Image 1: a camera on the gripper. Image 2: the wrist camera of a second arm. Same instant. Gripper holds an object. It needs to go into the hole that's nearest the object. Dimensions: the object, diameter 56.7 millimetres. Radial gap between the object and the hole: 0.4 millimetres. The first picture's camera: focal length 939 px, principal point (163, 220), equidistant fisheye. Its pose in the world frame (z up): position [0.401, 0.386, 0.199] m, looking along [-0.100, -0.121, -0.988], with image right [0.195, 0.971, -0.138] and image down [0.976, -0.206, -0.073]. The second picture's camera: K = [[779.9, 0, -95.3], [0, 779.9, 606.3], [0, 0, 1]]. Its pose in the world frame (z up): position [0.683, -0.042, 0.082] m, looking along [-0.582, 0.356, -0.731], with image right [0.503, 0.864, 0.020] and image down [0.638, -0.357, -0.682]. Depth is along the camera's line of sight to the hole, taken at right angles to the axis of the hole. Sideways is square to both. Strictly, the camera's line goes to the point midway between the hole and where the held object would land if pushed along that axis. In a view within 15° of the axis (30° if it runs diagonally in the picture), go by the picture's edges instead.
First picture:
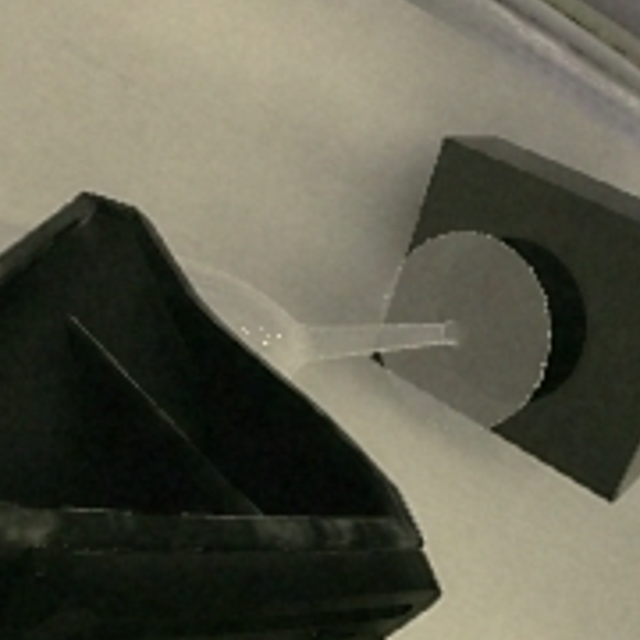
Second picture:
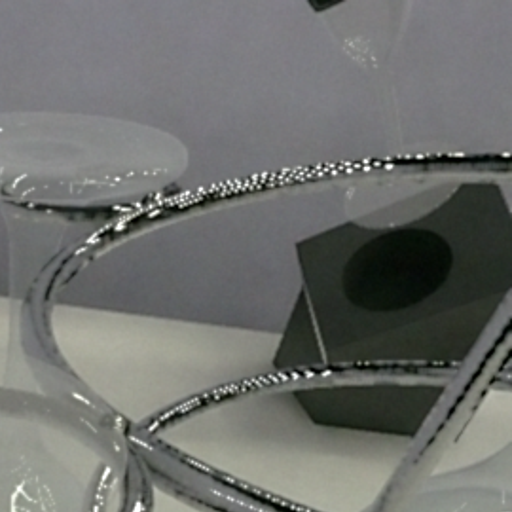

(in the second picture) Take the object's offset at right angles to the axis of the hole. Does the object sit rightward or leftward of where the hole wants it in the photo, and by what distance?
Rightward, 5.5 mm
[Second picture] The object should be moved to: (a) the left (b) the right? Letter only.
a
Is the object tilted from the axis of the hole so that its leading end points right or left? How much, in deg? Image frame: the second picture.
Right, 6°
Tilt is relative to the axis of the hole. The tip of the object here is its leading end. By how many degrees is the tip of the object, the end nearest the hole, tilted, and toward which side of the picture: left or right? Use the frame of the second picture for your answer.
6° to the right
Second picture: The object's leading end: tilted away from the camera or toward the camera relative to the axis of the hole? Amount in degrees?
Toward, 5°
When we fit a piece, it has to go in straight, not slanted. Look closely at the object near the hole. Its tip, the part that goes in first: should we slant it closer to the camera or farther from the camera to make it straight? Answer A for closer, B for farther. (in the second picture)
B
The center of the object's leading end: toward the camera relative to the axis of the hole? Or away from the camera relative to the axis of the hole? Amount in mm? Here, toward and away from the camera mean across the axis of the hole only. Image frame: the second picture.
Away, 11.5 mm
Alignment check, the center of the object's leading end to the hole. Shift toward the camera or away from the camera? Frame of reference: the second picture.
Toward
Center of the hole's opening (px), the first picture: (508, 321)
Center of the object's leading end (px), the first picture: (462, 331)
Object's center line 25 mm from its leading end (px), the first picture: (415, 335)
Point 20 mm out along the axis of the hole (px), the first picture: (482, 331)
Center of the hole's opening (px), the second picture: (394, 269)
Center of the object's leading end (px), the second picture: (402, 185)
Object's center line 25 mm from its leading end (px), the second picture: (395, 149)
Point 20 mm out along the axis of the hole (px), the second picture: (393, 247)
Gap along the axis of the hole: 54.5 mm
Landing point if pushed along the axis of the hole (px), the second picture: (404, 251)
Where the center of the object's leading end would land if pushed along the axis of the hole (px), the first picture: (537, 303)
